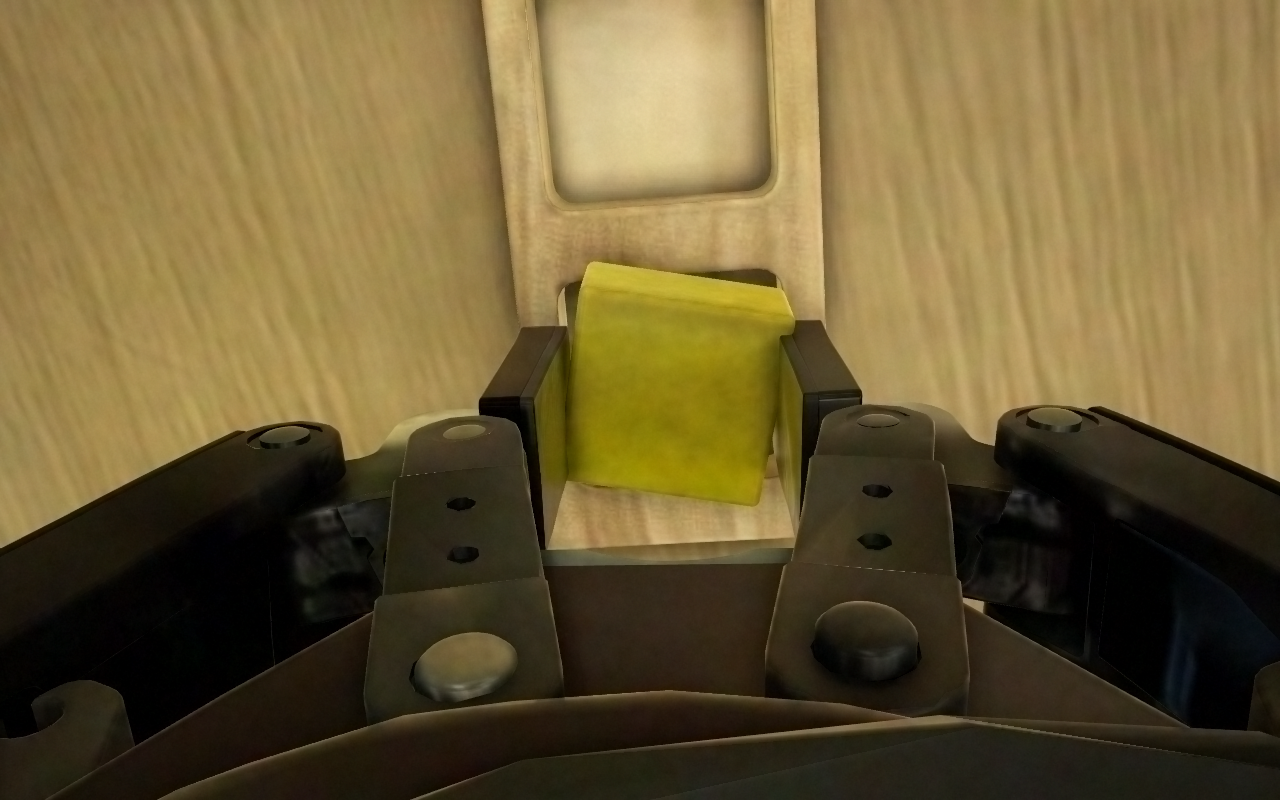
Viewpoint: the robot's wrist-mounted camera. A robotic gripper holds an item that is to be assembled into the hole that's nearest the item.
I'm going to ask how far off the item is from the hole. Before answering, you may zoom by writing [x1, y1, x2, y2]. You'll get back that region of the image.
[440, 50, 940, 550]
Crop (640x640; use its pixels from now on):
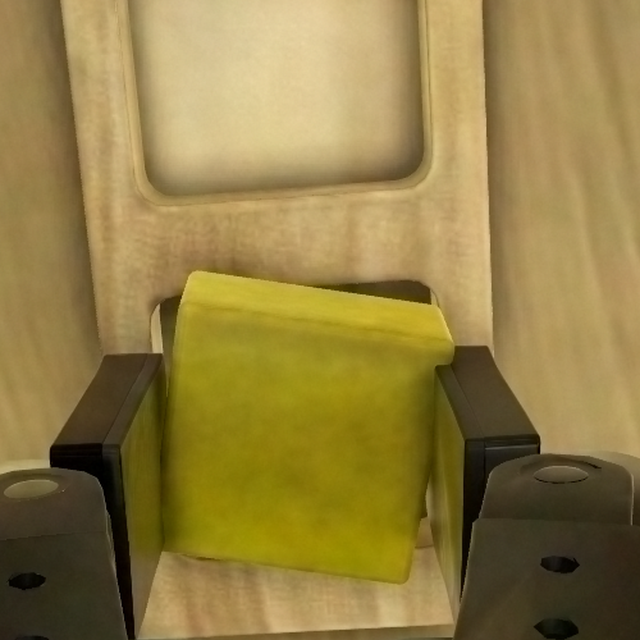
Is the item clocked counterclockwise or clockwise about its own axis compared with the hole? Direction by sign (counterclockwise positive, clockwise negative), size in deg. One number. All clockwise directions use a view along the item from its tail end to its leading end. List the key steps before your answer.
Across its leading end, its midline runs from (175, 385) to (419, 420)
Matched to the hole, that would run from (174, 410) to (421, 395)
So it's rolled about 12° clockwise
Answer: -12
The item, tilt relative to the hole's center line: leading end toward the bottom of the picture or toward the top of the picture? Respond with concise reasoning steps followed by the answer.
Leading end at (297, 403)
10 mm back along its center line: (297, 429)
If it were straight, that would be at (296, 424)
The difference has a component of 5.1 px toward the bottom of the picture
At about 8.06 px/mm, that's 5.1 / 8.06 = 0.6 mm
Its tail end leans asin(0.6 / 10) = 3° that way, so its leading end points toward the top of the picture
Answer: Up
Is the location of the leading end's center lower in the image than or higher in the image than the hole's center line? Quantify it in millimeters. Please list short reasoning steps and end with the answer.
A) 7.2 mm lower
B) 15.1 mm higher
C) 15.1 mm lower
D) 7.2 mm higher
Leading end at (297, 403), hole at (302, 424)
Gap along the axis ≈ 15.6 mm
Pushed straight in, it lands at (298, 374)
Its miss has a component of 50.2 px toward the top of the picture
Scale that way ≈ 7.0 px/mm
Offset = 50.2 / 7.0 = 7.2 mm
Answer: D
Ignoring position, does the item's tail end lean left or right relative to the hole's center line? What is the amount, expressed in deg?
0 deg
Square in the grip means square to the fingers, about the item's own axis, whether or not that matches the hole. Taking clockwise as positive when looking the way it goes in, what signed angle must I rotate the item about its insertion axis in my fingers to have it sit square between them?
-10°
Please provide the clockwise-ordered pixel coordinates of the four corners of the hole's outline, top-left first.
(146, 296), (441, 277), (450, 547), (172, 562)
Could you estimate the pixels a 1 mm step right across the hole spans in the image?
7.2
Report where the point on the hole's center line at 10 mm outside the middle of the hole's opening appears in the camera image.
(302, 445)
